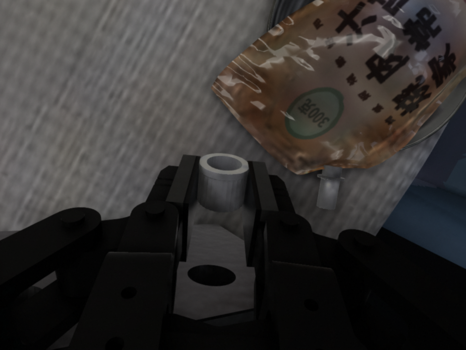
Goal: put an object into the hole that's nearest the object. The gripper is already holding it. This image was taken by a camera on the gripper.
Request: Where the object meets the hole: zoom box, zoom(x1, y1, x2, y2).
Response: zoom(130, 140, 300, 310)
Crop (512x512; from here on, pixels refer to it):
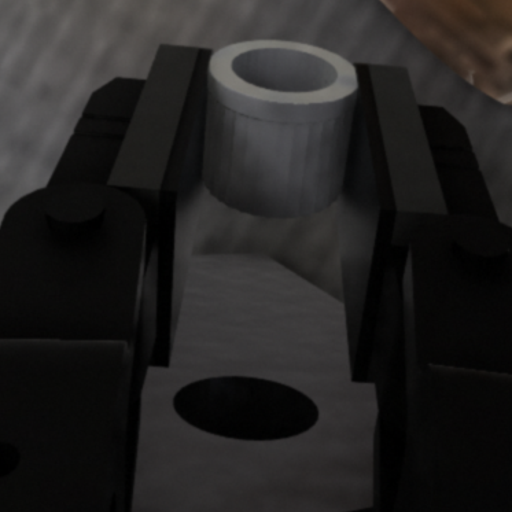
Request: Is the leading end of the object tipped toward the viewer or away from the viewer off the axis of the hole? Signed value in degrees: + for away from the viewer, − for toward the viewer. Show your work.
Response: If it were straight, the object would be seen about 79° from end-on
It's seen about 59° from end-on
Its back end leans 79 - 59 = 20° toward the viewer, so its leading end points away from the viewer
=> 20
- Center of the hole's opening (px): [246, 405]
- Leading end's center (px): [272, 182]
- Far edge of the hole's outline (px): [249, 377]
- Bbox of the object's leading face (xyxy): [201, 147, 341, 221]
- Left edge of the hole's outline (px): [173, 398]
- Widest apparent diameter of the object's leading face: 141 px
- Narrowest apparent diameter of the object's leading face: 73 px
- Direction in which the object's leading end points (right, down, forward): [-0.11, 0.89, 0.44]
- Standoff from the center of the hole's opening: 31.2 mm
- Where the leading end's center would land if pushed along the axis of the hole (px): [246, 406]
